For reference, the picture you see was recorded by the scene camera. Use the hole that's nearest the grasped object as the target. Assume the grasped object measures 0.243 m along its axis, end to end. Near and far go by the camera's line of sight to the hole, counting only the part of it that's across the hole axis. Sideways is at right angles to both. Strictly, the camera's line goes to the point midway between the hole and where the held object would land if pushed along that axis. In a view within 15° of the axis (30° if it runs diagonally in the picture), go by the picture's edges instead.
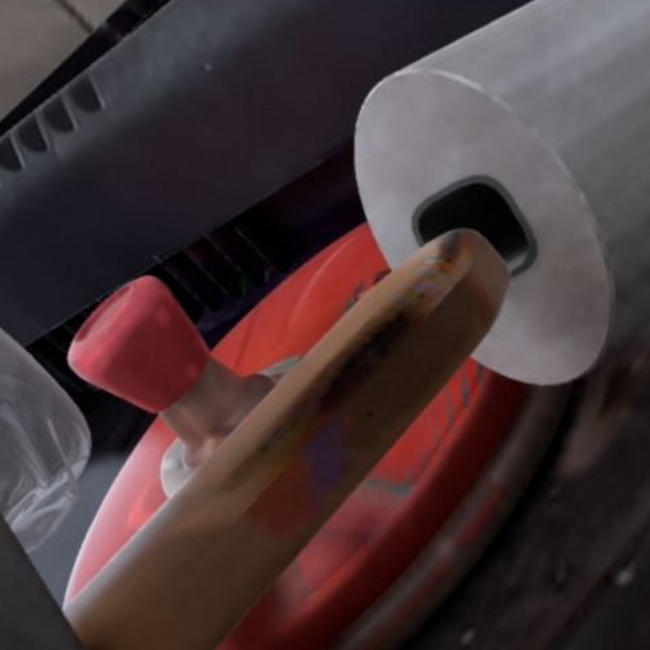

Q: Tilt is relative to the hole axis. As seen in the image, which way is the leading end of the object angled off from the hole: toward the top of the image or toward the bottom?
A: top
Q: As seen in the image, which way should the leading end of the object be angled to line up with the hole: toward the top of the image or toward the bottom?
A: bottom
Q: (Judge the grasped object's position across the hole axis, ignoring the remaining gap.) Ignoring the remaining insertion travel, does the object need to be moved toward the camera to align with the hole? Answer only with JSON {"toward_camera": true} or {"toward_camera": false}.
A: {"toward_camera": false}
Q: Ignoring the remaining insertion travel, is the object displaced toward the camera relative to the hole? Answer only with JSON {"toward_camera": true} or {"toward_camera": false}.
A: {"toward_camera": true}
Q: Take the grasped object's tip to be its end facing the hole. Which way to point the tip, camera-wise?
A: Toward the camera.
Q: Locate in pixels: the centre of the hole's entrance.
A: (470, 236)
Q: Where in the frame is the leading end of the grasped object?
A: (469, 262)
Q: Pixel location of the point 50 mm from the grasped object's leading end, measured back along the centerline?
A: (267, 490)
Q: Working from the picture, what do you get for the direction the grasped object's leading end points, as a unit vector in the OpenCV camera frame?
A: [0.54, -0.58, 0.61]
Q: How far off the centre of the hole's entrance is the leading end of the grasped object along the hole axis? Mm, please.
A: 9.1 mm
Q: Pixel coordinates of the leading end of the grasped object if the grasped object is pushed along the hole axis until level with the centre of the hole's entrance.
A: (507, 236)
